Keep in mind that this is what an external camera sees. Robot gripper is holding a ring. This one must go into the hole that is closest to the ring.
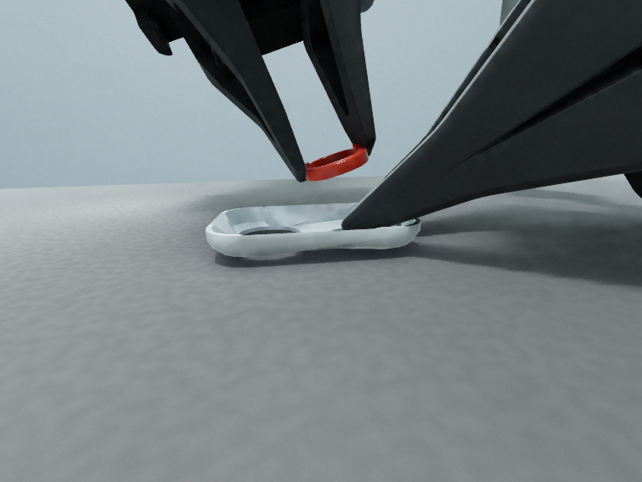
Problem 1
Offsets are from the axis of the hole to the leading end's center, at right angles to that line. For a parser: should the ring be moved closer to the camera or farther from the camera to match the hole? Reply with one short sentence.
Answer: It should be moved closer to the camera.
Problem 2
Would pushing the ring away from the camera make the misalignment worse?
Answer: Yes
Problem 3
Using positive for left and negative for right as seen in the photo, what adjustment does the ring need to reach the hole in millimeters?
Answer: +7.5 mm
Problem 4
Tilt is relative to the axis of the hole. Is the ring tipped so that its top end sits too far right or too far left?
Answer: left
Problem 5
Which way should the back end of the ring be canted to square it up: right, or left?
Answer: It should be canted right.
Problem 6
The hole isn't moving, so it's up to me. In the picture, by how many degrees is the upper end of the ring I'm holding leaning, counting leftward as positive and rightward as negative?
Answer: 17.8°
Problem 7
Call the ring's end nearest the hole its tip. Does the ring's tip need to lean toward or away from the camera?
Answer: It needs to lean toward the camera.
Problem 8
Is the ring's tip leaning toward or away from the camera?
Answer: It's leaning away from the camera.
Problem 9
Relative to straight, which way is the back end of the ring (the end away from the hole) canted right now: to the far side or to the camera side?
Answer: Camera side
